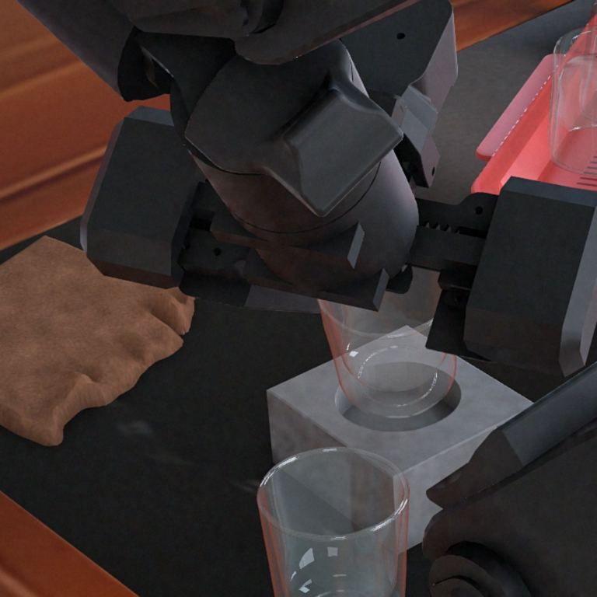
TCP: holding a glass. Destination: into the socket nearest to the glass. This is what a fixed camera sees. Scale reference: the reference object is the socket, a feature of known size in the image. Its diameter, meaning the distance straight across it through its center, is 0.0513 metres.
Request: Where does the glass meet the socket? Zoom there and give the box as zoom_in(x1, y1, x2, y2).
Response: zoom_in(310, 230, 570, 490)
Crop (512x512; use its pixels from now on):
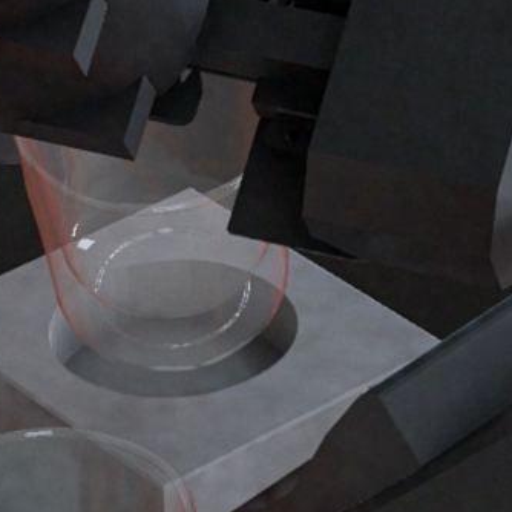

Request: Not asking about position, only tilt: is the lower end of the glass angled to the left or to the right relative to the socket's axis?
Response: Right

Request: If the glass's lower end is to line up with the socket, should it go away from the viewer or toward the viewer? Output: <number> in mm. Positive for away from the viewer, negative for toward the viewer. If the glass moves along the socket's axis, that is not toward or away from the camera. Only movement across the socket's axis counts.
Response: -1.3

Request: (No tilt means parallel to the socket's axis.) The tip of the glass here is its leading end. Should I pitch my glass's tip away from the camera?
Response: No.

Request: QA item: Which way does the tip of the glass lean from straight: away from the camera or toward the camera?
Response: The tip leans 18° away from the camera.
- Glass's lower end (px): [172, 289]
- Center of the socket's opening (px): [172, 327]
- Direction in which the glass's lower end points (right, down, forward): [0.11, 0.66, 0.75]
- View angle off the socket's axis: 56°
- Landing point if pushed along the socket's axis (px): [174, 323]
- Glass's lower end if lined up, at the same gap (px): [170, 293]
